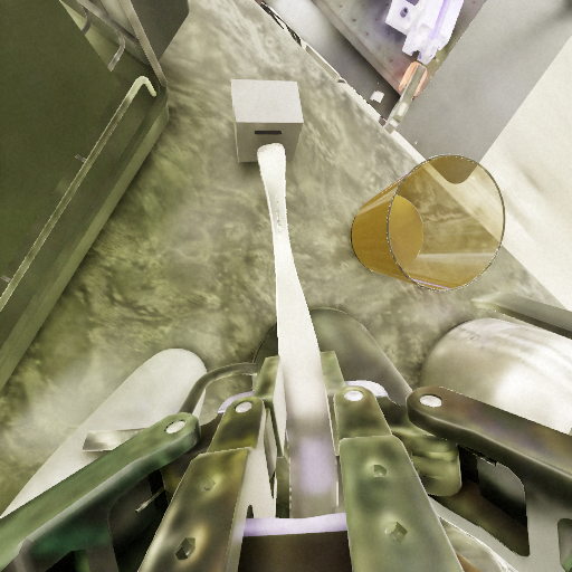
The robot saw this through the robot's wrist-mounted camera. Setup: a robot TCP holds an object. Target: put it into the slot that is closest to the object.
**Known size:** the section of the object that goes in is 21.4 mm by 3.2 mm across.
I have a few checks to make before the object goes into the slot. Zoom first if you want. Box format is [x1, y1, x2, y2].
[180, 80, 360, 260]
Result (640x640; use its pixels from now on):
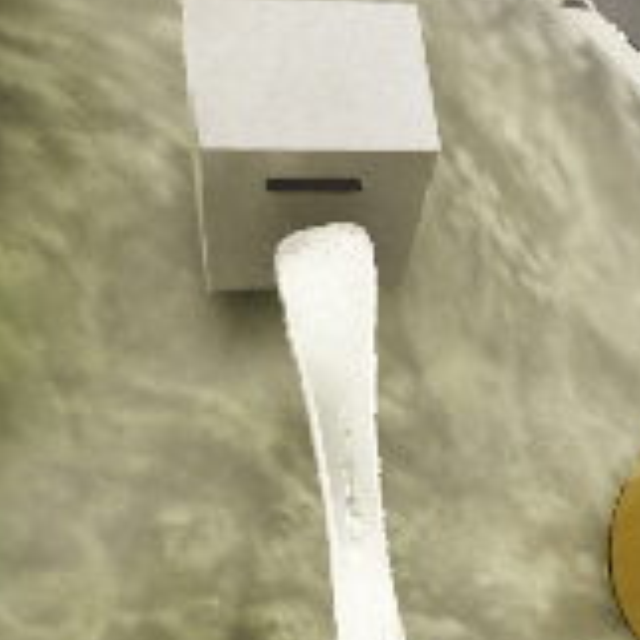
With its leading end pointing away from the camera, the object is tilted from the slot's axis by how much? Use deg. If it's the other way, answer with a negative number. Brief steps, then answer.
If it were straight, the object would be seen about 51° from end-on
It's seen about 31° from end-on
Its tail end leans 51 - 31 = 20° nearer to the camera, so its leading end points further from the camera
Answer: 20
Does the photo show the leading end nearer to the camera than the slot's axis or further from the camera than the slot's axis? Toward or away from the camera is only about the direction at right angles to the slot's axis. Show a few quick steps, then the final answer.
Leading end at (320, 230), slot at (314, 185)
Gap along the axis ≈ 13.5 mm
Pushed straight in, it lands at (312, 176)
Its miss has a component of 8.9 px nearer to the camera
Scale that way ≈ 3.43 px/mm
Offset = 8.9 / 3.43 = 2.6 mm
Answer: Nearer
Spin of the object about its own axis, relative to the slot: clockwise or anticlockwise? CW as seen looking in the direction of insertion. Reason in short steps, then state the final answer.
Across its leading end, its midline runs from (286, 237) to (354, 223)
Matched to the slot, that would run from (285, 228) to (354, 232)
So it's rolled about 14° anticlockwise
Answer: Anticlockwise
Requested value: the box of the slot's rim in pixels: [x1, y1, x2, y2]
[265, 177, 363, 192]
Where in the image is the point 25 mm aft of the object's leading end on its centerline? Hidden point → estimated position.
(329, 301)
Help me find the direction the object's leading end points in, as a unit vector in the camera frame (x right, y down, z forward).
[-0.11, -0.87, 0.48]
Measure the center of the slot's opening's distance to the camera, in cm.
23.4 cm
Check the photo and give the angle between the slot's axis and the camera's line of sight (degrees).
49
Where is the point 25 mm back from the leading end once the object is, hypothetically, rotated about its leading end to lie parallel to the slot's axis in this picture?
(334, 332)
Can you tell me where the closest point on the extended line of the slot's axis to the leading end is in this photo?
(322, 238)
